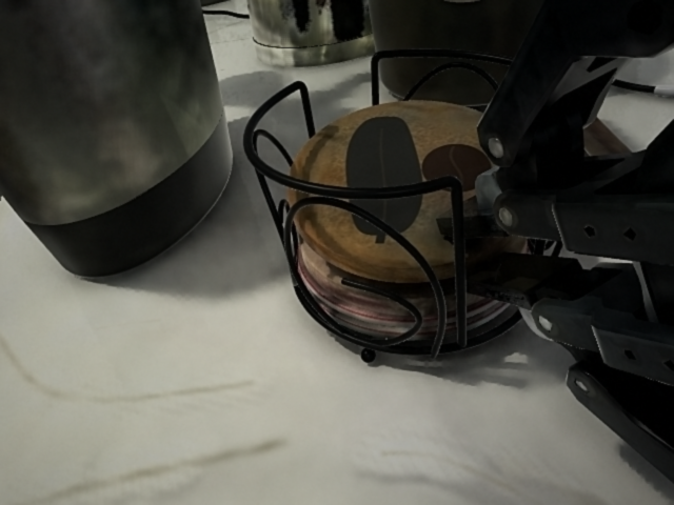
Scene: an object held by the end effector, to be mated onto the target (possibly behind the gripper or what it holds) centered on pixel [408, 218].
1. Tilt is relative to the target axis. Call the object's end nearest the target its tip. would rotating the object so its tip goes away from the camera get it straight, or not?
no

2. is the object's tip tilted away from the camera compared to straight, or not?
yes
